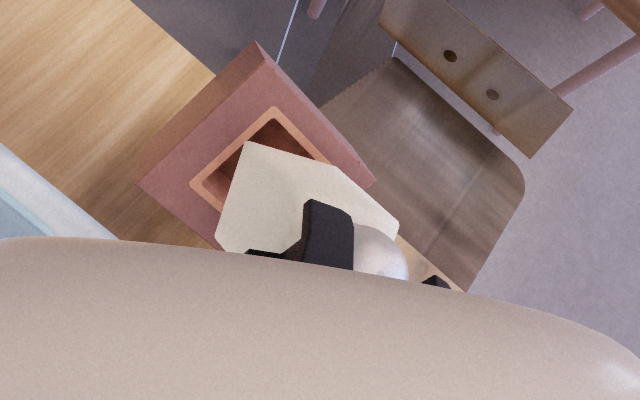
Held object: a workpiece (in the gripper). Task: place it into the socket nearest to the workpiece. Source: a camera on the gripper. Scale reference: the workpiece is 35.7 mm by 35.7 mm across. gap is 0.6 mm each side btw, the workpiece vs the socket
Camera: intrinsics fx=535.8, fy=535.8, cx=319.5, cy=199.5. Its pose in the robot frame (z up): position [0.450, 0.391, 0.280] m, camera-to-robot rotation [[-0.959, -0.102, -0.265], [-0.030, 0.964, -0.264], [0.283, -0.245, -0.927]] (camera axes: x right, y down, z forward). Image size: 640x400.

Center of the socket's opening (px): [270, 183]
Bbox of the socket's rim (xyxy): [199, 116, 337, 243]
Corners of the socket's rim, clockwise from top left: [199, 184], [273, 116], [337, 182], [268, 243]
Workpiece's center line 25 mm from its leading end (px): [298, 223]
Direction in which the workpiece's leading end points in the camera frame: [-0.35, -0.28, 0.89]
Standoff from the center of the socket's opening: 14.7 mm
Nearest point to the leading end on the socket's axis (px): [275, 200]
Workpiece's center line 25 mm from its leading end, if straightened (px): [285, 235]
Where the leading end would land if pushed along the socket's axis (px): [271, 183]

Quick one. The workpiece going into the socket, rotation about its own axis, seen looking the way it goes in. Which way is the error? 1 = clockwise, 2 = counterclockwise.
2

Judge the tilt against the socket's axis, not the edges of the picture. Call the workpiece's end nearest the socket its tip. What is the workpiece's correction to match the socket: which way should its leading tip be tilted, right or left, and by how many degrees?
Right, 10.9 degrees

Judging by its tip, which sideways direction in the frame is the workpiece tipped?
Left

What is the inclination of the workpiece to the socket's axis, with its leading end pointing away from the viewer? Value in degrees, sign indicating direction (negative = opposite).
+5.9

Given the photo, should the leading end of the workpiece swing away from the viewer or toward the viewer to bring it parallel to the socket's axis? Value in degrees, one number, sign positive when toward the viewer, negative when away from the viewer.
+5.9

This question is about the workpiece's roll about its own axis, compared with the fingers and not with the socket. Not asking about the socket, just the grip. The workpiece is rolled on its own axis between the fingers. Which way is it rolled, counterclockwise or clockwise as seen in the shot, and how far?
Counterclockwise, 17.9°

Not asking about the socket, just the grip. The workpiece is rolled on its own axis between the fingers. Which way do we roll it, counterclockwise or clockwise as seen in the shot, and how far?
Clockwise, 17.9°

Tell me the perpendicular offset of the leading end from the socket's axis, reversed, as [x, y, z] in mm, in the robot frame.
[0.2, -0.1, 0.1]

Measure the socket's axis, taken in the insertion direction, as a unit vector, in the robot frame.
[0.00, -0.64, -0.77]
